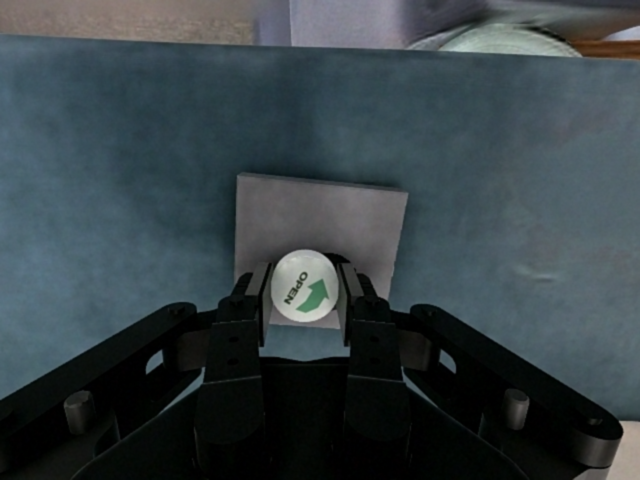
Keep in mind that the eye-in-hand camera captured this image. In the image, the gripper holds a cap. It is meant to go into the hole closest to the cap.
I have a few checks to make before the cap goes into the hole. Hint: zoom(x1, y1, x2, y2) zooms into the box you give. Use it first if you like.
zoom(210, 200, 390, 380)
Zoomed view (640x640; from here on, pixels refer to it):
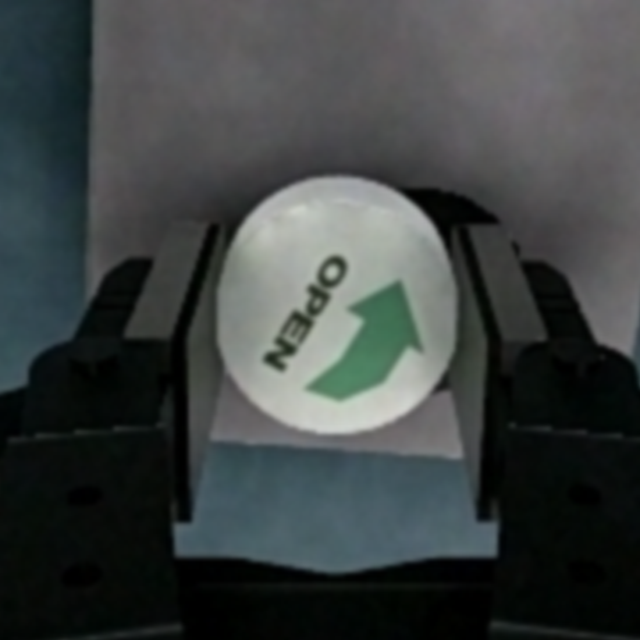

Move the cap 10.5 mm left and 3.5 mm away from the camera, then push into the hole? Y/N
No. That move goes the wrong way. Tilt the cap's tail end 8.5 degrees away from the camera, pivoting on its leading end. Move the cap 10.5 mm right and 3.5 mm away from the camera. Then push it straight in.
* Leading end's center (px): (337, 288)
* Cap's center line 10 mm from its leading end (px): (337, 311)
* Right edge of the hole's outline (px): (527, 287)
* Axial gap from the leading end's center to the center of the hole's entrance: 3.7 mm
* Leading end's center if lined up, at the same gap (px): (414, 306)
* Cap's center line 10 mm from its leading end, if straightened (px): (337, 322)
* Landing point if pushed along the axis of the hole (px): (337, 277)
